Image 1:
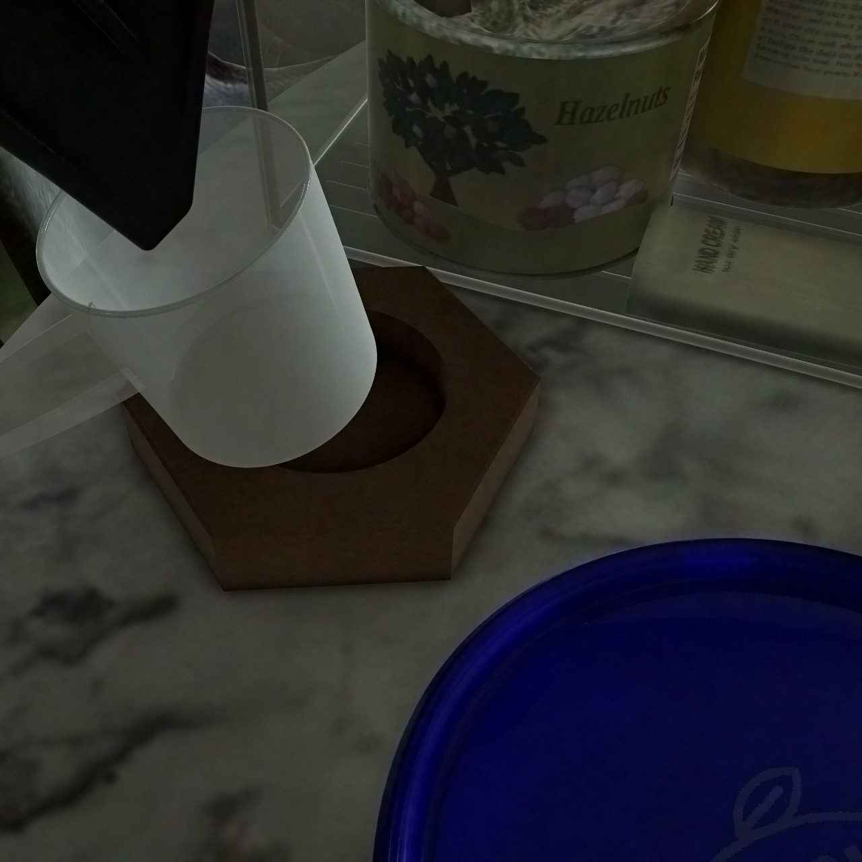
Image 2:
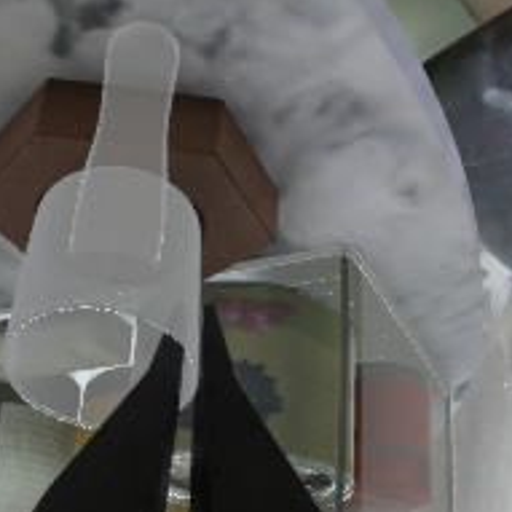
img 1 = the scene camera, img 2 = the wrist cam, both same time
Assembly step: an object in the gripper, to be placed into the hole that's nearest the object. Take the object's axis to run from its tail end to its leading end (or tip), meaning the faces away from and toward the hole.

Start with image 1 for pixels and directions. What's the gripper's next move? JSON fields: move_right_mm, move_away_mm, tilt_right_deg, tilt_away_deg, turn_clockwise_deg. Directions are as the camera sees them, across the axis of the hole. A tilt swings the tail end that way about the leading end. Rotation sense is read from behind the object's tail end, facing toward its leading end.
{"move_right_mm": 11.8, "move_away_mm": 5.5, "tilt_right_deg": 14, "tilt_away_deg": 6, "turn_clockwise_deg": 0}
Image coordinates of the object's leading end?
[273, 378]
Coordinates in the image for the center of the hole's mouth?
[331, 383]
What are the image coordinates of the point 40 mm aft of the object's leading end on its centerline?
[193, 238]
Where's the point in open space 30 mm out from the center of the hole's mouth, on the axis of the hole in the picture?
[324, 271]
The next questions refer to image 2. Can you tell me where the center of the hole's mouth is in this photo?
[120, 223]
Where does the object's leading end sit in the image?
[118, 226]
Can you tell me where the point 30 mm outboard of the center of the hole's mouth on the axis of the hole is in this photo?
[106, 320]
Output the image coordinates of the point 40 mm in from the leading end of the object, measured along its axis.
[101, 346]
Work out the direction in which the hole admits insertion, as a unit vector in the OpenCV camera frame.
[0.08, -0.90, 0.42]
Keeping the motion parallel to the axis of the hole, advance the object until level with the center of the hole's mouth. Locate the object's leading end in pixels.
[122, 199]
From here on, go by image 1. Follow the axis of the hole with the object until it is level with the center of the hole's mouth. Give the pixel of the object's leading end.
[277, 407]
